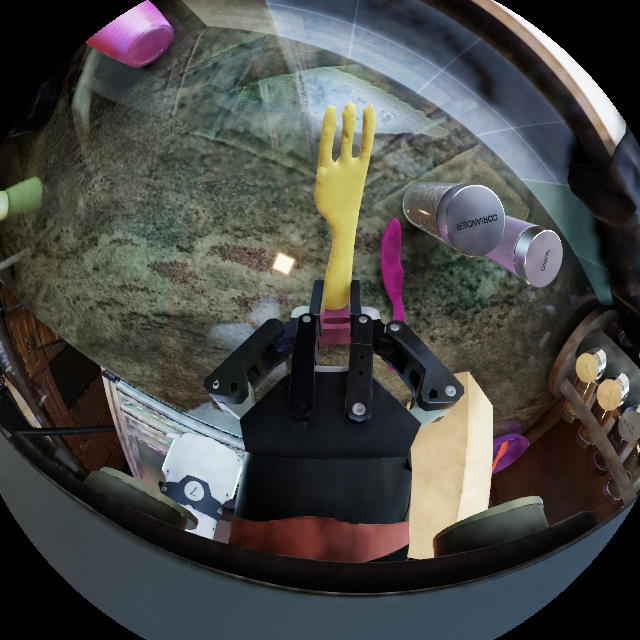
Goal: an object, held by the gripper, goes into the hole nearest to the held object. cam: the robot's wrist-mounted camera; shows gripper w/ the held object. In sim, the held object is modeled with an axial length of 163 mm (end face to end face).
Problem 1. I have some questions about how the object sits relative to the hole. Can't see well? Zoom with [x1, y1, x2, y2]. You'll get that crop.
[270, 230, 370, 330]
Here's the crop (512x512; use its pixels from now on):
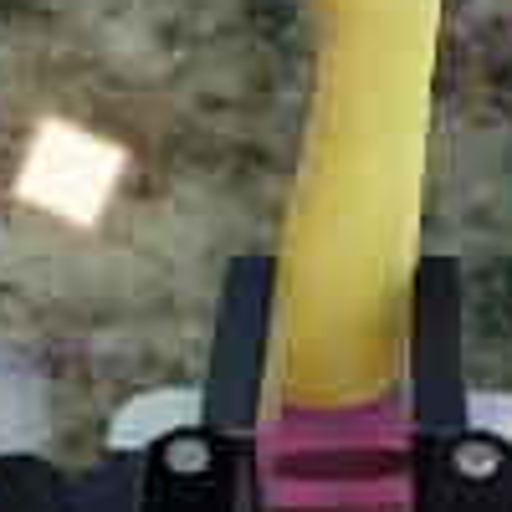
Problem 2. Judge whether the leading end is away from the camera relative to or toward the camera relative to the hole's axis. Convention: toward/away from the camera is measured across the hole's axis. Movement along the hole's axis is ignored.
away
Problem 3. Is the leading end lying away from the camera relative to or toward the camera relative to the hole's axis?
away
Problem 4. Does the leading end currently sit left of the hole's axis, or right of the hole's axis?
left
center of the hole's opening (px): (343, 464)
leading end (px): (327, 403)
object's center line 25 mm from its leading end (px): (333, 326)
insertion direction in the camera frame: [0.00, 0.45, 0.89]
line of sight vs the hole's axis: 27°
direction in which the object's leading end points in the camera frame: [0.01, 0.42, 0.91]
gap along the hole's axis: 0.9 mm
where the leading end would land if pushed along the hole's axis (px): (327, 406)
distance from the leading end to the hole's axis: 11.1 mm
